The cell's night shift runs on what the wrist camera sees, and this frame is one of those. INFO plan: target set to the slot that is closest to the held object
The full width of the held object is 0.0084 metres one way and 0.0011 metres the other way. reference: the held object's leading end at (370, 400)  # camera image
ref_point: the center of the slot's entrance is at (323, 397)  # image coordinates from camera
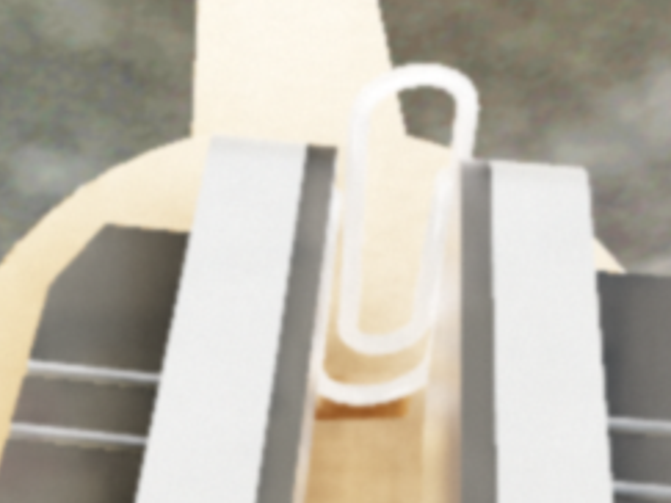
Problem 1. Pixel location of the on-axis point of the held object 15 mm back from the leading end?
(388, 244)
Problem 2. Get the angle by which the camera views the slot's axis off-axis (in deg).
35
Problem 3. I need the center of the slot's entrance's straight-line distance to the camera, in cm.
13.2 cm
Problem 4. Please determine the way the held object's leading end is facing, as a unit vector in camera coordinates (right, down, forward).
[-0.06, 0.71, 0.70]
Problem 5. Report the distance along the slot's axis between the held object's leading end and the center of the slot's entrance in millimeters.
0.8 mm
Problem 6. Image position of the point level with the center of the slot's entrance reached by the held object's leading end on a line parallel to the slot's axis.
(369, 408)
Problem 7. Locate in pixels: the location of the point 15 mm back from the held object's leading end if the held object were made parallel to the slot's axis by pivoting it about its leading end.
(394, 242)
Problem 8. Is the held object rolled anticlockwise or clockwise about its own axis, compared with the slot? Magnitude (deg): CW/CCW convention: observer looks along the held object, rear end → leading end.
5° anticlockwise
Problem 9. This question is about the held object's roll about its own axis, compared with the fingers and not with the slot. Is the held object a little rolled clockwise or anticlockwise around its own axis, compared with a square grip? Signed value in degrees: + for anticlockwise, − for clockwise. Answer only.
13
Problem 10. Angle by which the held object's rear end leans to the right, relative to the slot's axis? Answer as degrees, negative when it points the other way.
-1
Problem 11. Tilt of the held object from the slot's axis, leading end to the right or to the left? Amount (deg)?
1° right
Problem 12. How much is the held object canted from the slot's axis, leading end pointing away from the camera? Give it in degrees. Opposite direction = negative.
0
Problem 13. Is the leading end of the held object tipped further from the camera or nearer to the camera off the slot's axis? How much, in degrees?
0°
